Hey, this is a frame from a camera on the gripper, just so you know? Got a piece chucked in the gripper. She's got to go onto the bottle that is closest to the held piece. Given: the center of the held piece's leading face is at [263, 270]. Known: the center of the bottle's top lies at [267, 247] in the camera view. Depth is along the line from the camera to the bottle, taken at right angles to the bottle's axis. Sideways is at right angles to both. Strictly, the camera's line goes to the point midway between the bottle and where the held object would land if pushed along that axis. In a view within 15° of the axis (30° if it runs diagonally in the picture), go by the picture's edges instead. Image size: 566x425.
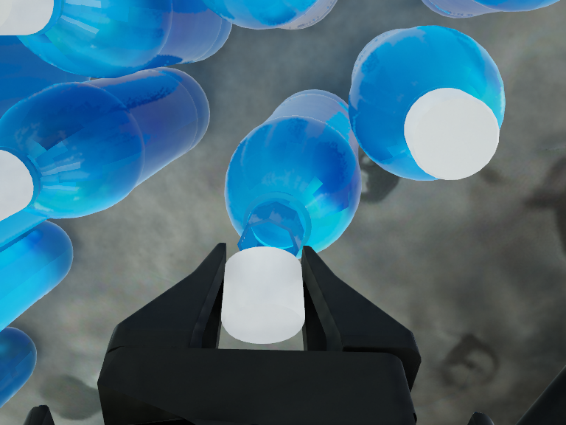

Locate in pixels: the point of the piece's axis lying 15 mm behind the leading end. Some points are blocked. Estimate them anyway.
[263, 303]
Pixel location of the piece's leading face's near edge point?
[277, 248]
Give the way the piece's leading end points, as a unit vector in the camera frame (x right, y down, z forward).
[-0.03, -0.73, 0.68]
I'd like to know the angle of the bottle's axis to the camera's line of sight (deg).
26
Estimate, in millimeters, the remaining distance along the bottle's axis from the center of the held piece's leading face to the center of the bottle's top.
8.3 mm
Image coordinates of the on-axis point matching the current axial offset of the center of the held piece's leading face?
[264, 256]
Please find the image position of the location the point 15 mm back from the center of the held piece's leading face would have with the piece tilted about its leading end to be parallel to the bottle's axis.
[255, 289]
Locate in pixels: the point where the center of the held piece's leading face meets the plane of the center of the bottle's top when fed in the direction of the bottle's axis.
[266, 261]
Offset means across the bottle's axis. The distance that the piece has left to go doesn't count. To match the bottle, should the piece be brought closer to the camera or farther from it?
Closer
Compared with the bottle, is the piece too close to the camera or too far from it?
Too far
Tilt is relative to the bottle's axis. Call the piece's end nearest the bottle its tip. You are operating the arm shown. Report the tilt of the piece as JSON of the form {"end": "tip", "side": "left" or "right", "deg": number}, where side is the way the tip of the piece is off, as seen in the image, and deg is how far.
{"end": "tip", "side": "left", "deg": 18}
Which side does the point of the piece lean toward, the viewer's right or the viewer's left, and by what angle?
The viewer's left, 18°
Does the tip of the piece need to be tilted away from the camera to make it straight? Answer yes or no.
yes
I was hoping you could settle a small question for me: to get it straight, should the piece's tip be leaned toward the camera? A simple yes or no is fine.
No
